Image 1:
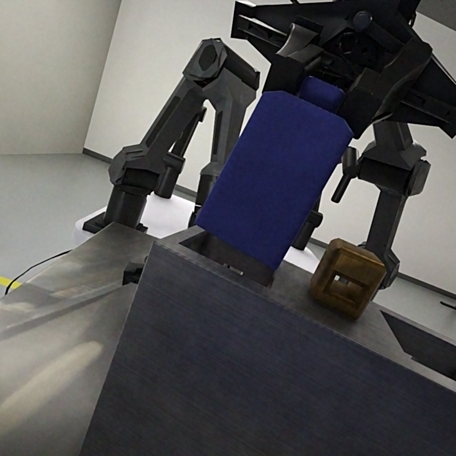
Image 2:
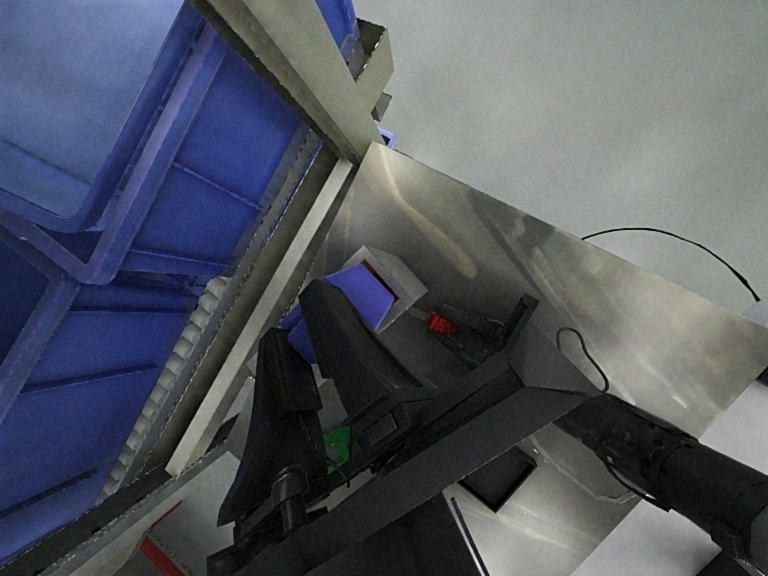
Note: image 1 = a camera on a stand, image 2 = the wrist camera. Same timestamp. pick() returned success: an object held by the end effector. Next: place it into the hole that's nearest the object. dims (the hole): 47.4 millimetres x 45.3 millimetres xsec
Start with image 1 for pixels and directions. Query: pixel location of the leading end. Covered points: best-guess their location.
[240, 243]

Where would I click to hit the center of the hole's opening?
[234, 253]

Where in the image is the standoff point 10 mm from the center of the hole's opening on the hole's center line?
[241, 237]

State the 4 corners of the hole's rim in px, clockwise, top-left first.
[178, 243], [209, 228], [279, 262], [270, 288]

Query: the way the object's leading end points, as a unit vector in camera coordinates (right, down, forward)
[-0.47, 0.87, 0.11]

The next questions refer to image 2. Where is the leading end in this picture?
[359, 298]

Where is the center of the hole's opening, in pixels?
[362, 296]

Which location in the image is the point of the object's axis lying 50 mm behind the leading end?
[337, 317]

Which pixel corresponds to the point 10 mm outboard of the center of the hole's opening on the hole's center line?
[358, 297]

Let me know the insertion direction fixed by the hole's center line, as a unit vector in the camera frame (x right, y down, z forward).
[0.25, -0.05, 0.97]

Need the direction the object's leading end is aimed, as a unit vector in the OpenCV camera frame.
[0.20, -0.21, 0.96]

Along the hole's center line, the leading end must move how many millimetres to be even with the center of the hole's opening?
6 mm

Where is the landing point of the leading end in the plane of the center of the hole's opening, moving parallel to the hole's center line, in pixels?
[362, 297]

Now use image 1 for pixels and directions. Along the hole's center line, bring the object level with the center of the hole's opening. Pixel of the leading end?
[235, 253]

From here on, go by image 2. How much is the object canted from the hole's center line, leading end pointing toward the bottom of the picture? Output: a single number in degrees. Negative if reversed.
-9.8

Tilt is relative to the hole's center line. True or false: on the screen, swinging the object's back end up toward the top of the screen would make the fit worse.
False

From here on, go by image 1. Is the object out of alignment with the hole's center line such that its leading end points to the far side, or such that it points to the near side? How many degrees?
near side, 8.1°

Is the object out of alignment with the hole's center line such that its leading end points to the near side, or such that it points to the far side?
near side
